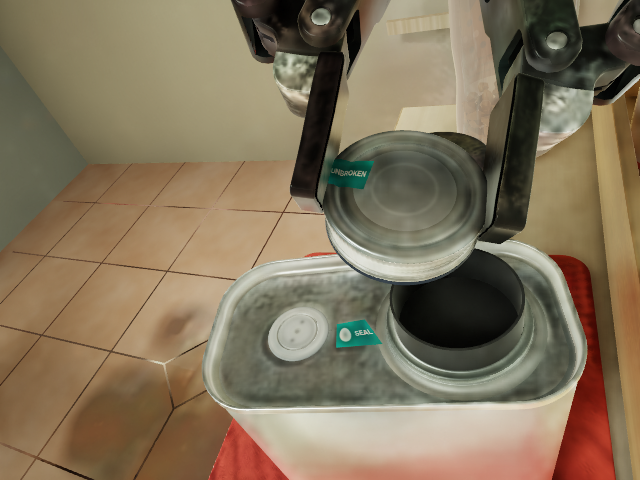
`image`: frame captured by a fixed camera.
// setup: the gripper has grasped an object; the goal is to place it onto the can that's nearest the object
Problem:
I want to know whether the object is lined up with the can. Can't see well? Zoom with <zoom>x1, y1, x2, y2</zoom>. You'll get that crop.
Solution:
<zoom>220, 70, 560, 410</zoom>
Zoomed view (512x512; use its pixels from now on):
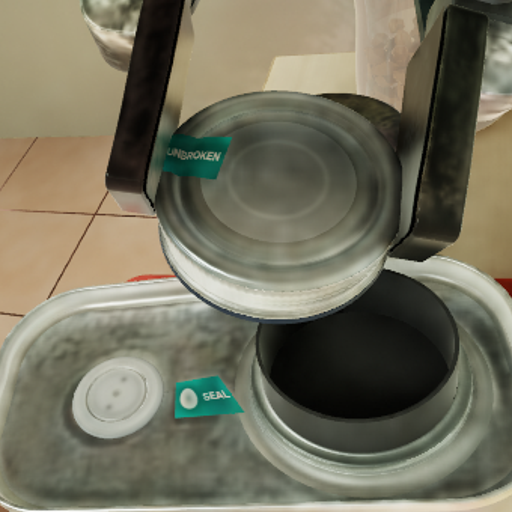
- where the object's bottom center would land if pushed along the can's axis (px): (287, 301)
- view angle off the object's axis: 35°
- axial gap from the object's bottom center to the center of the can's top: 23.3 mm
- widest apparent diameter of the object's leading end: 233 px
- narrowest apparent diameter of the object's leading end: 188 px
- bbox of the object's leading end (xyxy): [158, 135, 390, 324]
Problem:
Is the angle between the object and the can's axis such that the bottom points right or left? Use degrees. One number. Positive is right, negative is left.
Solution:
-10
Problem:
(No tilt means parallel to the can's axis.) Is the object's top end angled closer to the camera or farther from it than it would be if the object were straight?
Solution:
It's angled closer to the camera.
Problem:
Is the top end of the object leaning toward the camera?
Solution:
Yes
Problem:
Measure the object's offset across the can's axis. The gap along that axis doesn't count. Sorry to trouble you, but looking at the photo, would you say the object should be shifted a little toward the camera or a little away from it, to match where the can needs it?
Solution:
toward
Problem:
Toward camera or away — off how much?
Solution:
11.0 mm away from the camera.
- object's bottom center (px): (272, 221)
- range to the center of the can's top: 14.2 cm
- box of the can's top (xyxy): [254, 265, 460, 422]
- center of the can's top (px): (352, 336)
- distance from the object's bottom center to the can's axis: 16.1 mm
